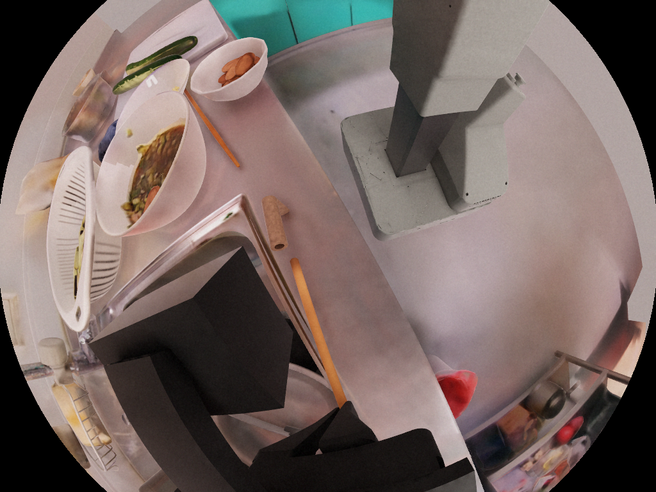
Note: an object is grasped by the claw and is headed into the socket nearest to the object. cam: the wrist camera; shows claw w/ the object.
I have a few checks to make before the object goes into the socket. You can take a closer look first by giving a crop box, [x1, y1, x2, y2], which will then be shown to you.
[220, 190, 320, 290]
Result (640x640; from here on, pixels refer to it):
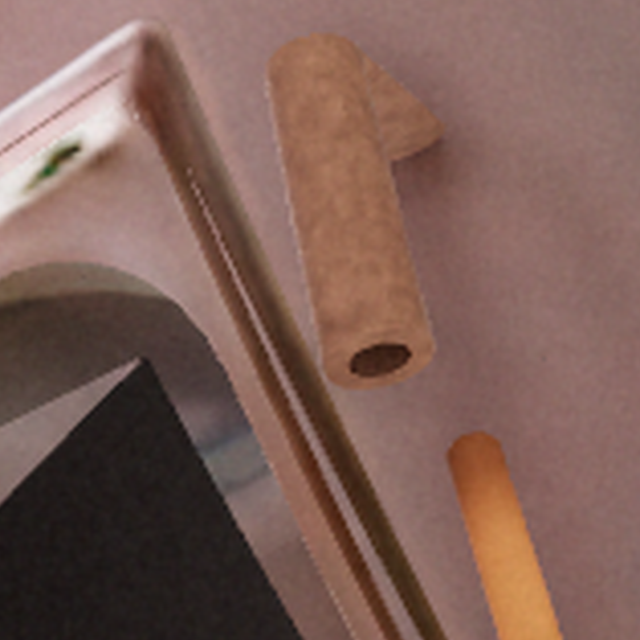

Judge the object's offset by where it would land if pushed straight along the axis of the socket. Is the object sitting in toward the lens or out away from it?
out

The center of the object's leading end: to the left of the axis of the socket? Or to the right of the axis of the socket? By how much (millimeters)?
Right, 8 mm

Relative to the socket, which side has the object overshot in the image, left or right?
Right

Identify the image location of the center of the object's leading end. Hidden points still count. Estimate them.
(470, 441)

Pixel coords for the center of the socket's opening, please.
(379, 360)

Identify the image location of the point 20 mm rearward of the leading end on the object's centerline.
(516, 591)

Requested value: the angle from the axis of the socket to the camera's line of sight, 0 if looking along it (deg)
61°

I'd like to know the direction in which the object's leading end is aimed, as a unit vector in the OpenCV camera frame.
[-0.32, -0.85, 0.42]

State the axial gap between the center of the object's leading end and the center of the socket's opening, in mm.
10 mm
